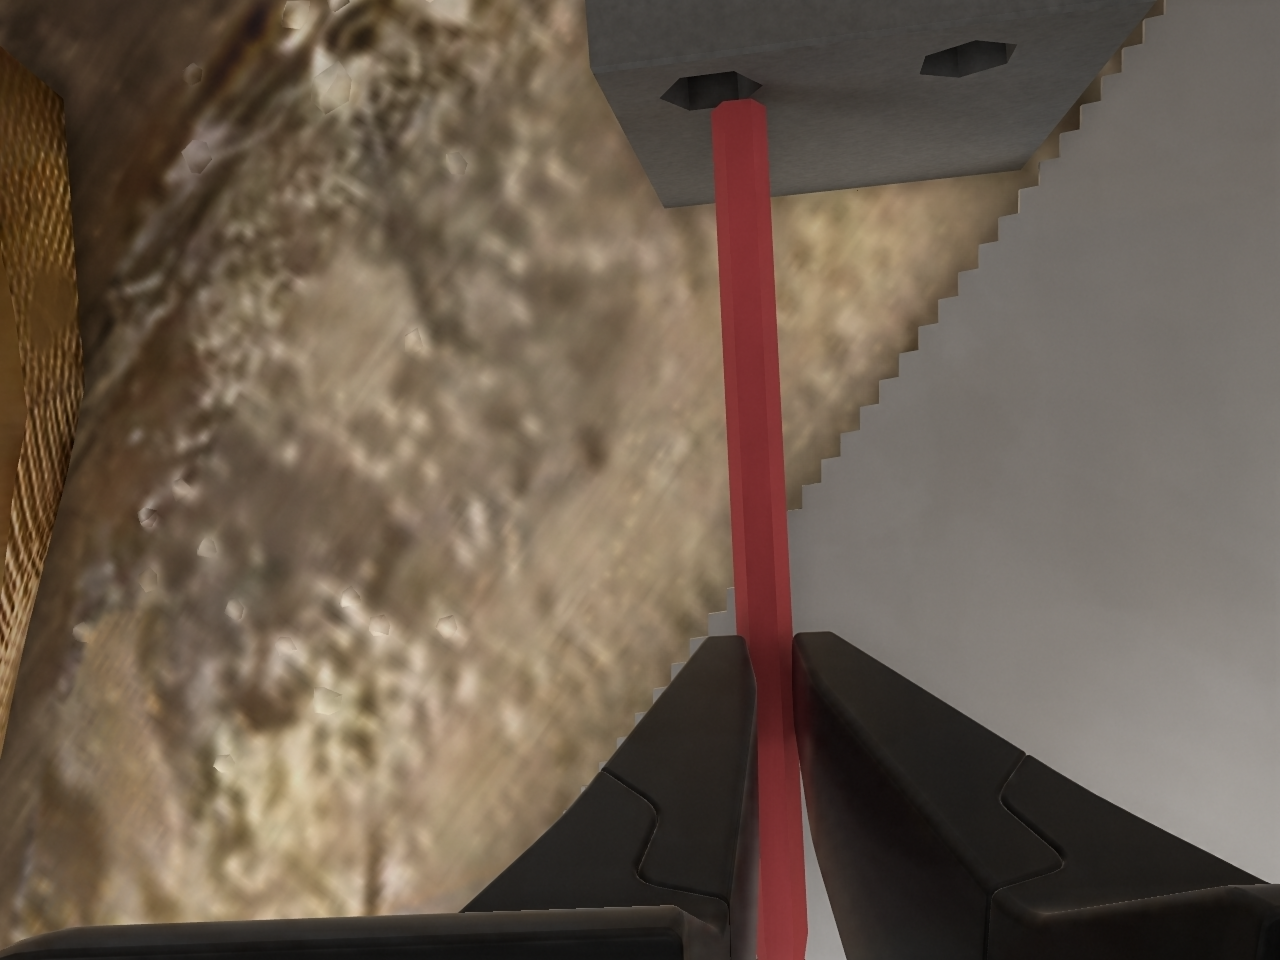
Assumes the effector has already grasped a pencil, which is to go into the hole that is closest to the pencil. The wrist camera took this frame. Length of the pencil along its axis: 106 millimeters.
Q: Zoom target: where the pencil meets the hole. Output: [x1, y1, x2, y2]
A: [590, 0, 1010, 420]
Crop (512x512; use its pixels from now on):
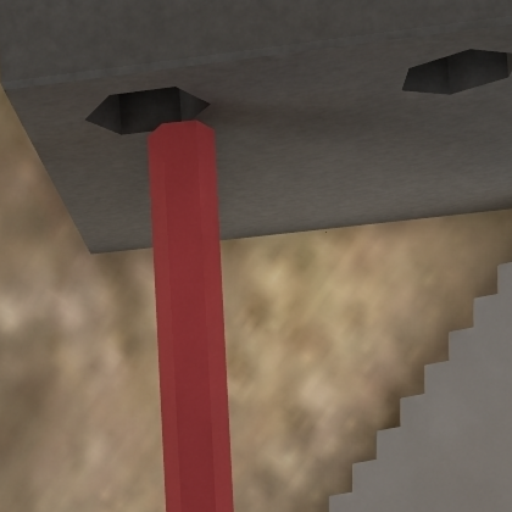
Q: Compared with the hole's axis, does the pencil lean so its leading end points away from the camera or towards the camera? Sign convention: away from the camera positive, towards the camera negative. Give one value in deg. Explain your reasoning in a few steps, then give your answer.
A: Leading end at [180, 133]
30 mm back along its center line: [197, 463]
If it were straight, that would be at [204, 465]
The difference has a component of 1.4 px towards the camera
At about 0.79 px/mm, that's 1.4 / 0.79 = 1.8 mm
Its rear end leans asin(1.8 / 30) = 3° that way, so its leading end points away from the camera
=> 3
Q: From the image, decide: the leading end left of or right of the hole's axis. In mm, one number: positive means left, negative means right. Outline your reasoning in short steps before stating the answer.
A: Leading end at [180, 133], hole at [147, 111]
Gap along the axis ≈ 2.2 mm
Pushed straight in, it lands at [179, 109]
Its miss has a component of 31.9 px right
Scale that way ≈ 11.16 px/mm
Offset = 31.9 / 11.16 = 2.9 mm
=> -2.9
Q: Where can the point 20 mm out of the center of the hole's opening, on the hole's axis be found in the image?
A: [163, 333]
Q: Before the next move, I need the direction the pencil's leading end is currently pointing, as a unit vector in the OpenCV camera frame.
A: [-0.05, -1.00, 0.04]
